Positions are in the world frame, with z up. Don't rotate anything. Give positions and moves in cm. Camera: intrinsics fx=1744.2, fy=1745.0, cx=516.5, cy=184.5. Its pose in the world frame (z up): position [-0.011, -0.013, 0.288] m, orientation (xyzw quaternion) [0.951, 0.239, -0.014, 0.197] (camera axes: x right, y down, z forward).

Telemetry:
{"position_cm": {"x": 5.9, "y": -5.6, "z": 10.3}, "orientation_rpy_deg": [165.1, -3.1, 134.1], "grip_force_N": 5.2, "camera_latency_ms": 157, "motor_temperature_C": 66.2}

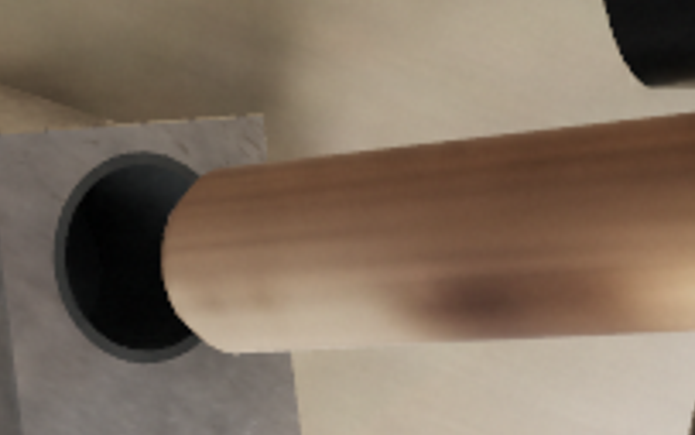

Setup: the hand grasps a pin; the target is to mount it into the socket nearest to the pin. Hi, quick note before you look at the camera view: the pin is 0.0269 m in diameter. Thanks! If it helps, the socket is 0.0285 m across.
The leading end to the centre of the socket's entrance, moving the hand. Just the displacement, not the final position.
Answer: {"x": -1.0, "y": -1.0, "z": -1.0}
